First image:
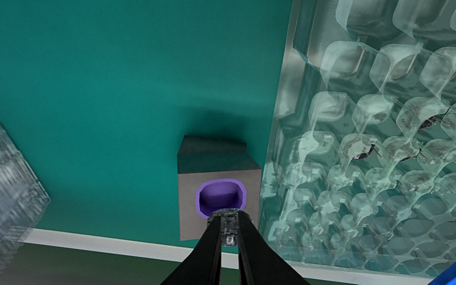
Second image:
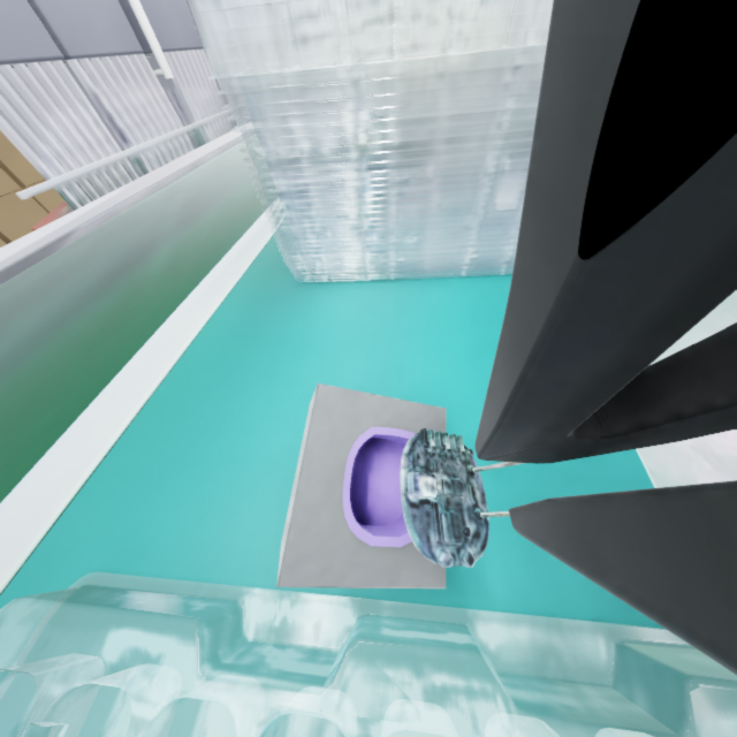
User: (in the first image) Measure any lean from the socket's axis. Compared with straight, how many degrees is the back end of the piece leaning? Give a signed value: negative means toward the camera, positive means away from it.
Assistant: -12°
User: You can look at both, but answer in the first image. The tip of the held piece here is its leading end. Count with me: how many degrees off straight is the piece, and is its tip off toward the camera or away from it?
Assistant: 12 degrees, away from the camera.
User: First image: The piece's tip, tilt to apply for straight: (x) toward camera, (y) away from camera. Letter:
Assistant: x
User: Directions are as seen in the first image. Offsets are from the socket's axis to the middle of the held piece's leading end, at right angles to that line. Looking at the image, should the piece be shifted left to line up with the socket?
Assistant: No
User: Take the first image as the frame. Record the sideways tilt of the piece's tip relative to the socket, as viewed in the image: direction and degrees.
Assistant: Right, 9°
